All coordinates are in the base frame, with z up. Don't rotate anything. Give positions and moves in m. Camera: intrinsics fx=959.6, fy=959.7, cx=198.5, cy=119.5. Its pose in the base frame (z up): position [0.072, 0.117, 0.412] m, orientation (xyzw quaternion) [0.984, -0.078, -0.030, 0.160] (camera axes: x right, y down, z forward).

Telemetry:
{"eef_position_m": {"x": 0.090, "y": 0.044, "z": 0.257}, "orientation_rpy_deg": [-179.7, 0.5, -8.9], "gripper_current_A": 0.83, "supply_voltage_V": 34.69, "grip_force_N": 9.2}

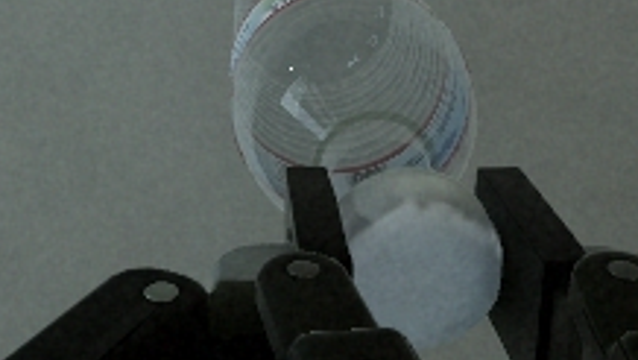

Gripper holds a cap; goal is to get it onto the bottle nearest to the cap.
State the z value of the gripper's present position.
0.257 m
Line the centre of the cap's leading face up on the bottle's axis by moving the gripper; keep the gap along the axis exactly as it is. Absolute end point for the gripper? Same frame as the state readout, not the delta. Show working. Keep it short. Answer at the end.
Now at {"x": 0.090, "y": 0.044, "z": 0.257}
Move by {"x": 0.001, "y": -0.007, "z": 0.000}
x: 0.090 + 0.001 = 0.091
y: 0.044 - 0.007 = 0.037
z: 0.257 + 0.000 = 0.257
So: {"x": 0.091, "y": 0.037, "z": 0.257}
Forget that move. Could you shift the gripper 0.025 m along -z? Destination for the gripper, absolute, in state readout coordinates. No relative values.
{"x": 0.090, "y": 0.044, "z": 0.232}
